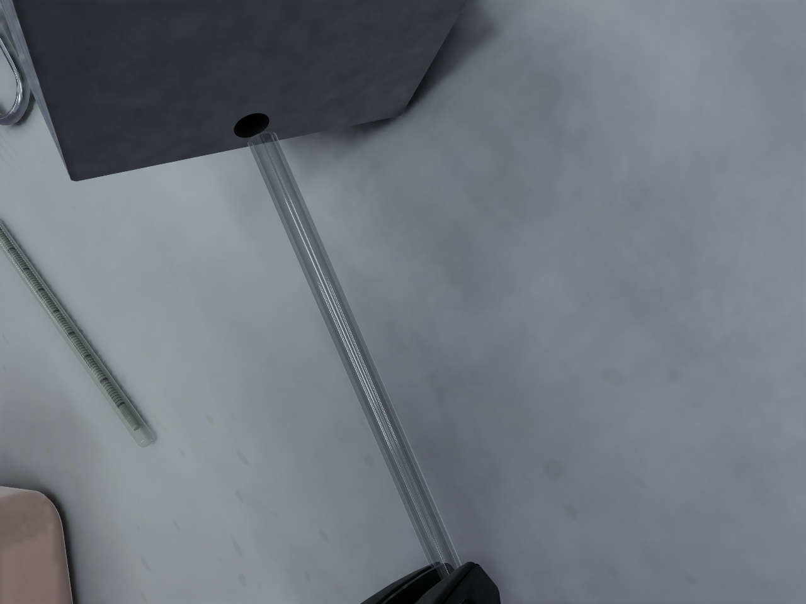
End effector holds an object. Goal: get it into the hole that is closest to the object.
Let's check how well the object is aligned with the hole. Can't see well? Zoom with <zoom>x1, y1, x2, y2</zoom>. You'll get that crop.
<zoom>200, 70, 400, 270</zoom>
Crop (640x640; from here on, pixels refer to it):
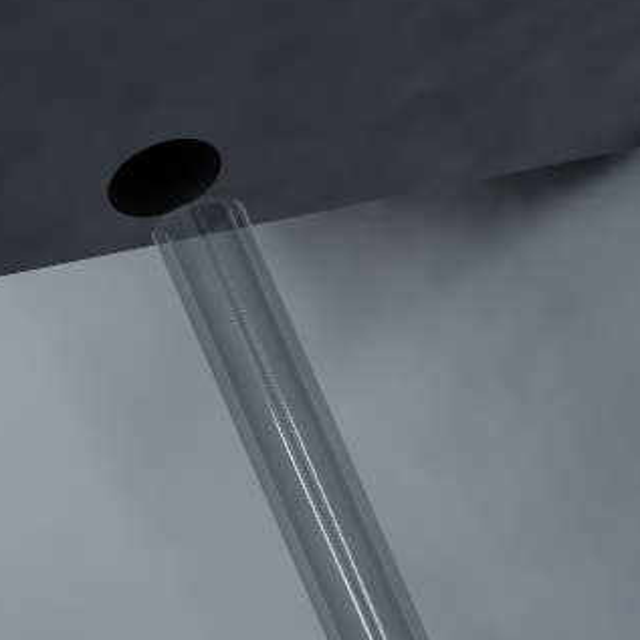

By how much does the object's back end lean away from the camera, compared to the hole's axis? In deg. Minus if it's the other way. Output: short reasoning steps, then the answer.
Leading end at (197, 221)
20 mm back along its center line: (310, 482)
If it were straight, that would be at (322, 463)
The difference has a component of 14.8 px farther from the camera
At about 5.51 px/mm, that's 14.8 / 5.51 = 2.7 mm
Its back end leans asin(2.7 / 20) = 8° that way, so its leading end points closer to the camera
Final answer: 8

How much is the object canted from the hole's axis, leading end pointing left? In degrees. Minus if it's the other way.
-4

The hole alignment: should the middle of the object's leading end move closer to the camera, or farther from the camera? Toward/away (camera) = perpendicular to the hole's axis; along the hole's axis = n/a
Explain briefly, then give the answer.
Leading end at (197, 221), hole at (165, 178)
Gap along the axis ≈ 2.7 mm
Pushed straight in, it lands at (181, 188)
Its miss has a component of 15.6 px farther from the camera
Scale that way ≈ 8.27 px/mm
Offset = 15.6 / 8.27 = 1.9 mm
Final answer: Closer
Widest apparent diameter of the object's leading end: 95 px
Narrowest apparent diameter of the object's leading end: 39 px
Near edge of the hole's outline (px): (148, 147)
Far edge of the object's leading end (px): (206, 238)
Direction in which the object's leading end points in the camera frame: [-0.40, -0.92, 0.02]
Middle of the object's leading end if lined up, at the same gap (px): (181, 211)
